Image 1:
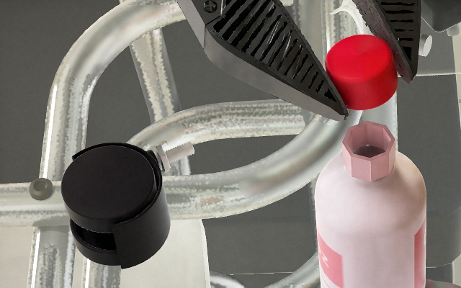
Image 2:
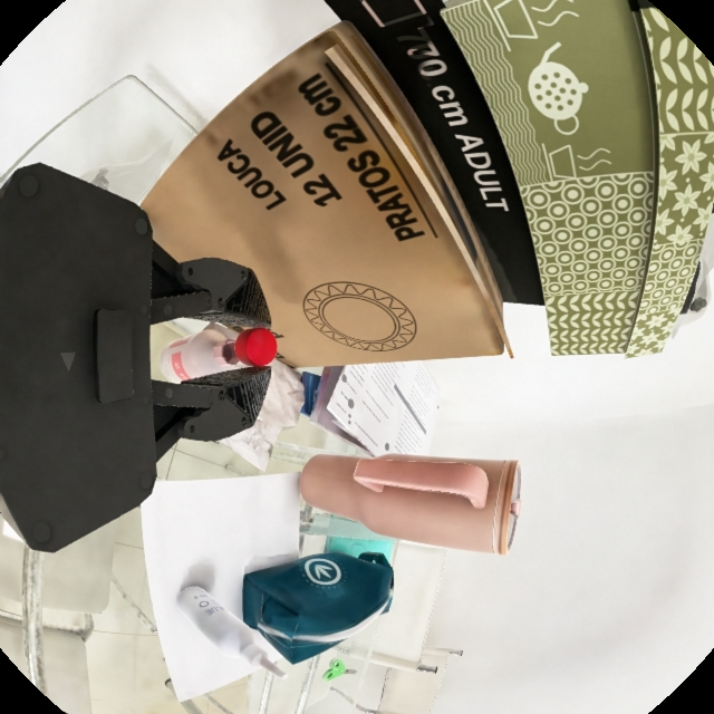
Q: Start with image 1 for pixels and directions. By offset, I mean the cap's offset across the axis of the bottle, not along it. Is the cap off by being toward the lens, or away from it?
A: Away from the lens, 2.3 mm.
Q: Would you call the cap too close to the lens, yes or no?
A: No
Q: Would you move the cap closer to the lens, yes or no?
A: Yes
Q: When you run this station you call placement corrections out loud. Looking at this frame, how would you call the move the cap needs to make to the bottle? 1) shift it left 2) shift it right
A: 2
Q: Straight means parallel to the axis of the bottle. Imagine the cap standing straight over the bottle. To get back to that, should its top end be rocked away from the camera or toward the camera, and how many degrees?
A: Toward the camera, 3 degrees.
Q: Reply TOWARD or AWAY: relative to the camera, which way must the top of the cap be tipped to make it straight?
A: TOWARD
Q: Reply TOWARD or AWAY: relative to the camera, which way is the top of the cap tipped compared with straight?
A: AWAY
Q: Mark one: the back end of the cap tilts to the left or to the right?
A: left
